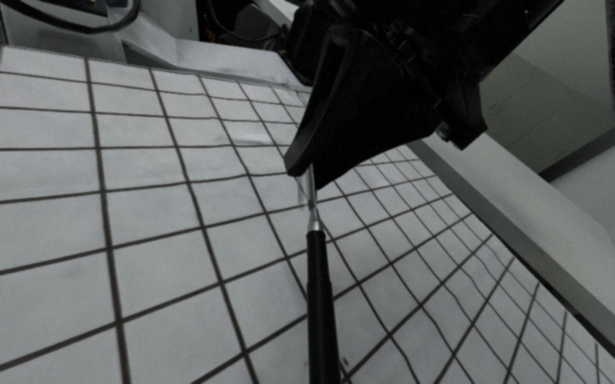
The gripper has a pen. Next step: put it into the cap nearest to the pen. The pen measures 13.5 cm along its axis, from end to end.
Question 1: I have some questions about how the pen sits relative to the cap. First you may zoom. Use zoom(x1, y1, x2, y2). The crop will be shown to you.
zoom(250, 160, 350, 260)
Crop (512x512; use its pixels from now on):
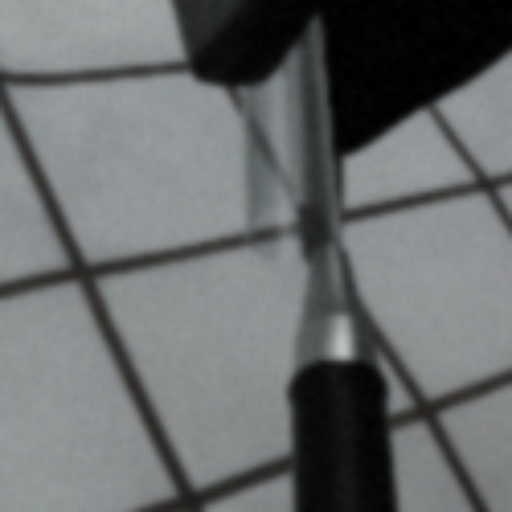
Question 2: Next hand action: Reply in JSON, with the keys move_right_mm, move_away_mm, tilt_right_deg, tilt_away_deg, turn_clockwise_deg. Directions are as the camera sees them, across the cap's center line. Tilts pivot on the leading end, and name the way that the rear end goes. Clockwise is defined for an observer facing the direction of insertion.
{"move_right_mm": -3.5, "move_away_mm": 5.2, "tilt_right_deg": 1, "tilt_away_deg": 5, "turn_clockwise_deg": 0}
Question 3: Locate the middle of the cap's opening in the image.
(292, 234)
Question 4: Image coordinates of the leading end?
(328, 254)
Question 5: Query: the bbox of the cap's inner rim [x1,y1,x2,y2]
[247, 206, 336, 261]
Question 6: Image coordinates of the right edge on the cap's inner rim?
(336, 231)
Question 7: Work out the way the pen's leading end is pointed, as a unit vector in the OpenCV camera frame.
[-0.03, -0.69, 0.73]
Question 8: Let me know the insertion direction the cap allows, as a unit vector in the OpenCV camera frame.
[-0.05, -0.74, 0.67]
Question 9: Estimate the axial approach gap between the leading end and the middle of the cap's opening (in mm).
6.8
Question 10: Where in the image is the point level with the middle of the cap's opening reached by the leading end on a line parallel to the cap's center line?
(324, 199)
